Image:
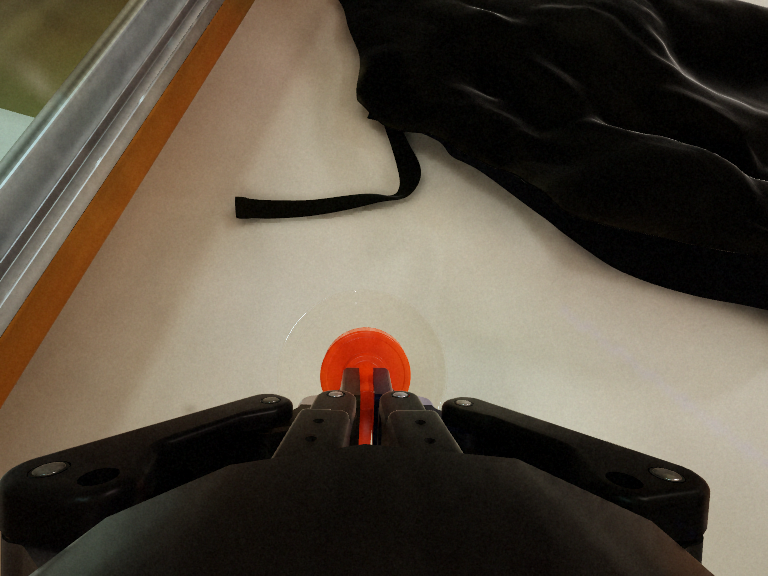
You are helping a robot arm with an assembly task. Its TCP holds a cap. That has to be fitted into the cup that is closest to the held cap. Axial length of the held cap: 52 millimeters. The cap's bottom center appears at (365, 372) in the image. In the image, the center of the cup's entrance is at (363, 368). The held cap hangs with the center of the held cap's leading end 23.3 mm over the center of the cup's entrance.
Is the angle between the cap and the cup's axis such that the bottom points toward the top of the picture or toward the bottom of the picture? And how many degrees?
Up, 20°
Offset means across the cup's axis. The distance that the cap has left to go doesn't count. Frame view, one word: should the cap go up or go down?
up
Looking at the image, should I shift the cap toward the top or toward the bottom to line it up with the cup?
Shift it toward the top of the image.
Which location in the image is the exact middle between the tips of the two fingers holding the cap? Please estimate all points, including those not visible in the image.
(365, 393)
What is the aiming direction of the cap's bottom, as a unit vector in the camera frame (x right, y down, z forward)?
[-0.06, 0.01, 1.00]
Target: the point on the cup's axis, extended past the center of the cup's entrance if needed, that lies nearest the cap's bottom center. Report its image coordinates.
(363, 361)
